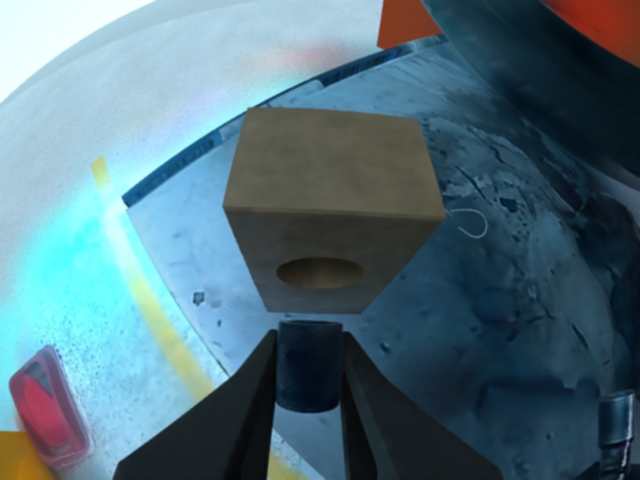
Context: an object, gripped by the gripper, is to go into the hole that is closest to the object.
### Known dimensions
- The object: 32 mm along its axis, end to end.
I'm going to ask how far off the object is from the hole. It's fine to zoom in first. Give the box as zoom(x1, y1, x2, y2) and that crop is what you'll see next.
zoom(180, 210, 440, 470)
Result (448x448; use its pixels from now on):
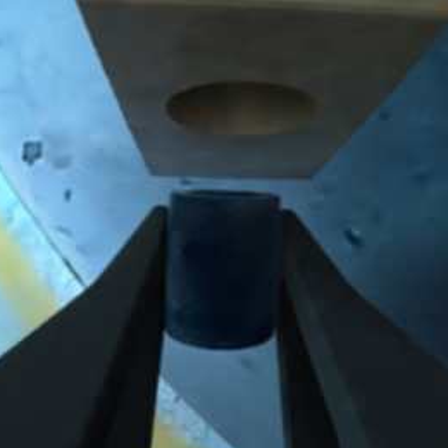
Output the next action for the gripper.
Swing the object's rear end 15 deg towards the camera, pivoting on its leading end. Move the object 3.4 mm right and 19.5 mm towards the camera. Then slide it straight in.
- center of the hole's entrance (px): (242, 112)
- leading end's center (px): (224, 193)
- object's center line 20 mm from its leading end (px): (221, 282)
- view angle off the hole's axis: 70 deg
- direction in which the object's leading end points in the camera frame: [0.04, -0.98, 0.21]
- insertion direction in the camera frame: [0.00, -0.89, 0.46]
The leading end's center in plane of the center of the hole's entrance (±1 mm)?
no
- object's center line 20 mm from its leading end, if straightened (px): (223, 286)
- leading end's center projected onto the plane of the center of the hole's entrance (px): (225, 142)
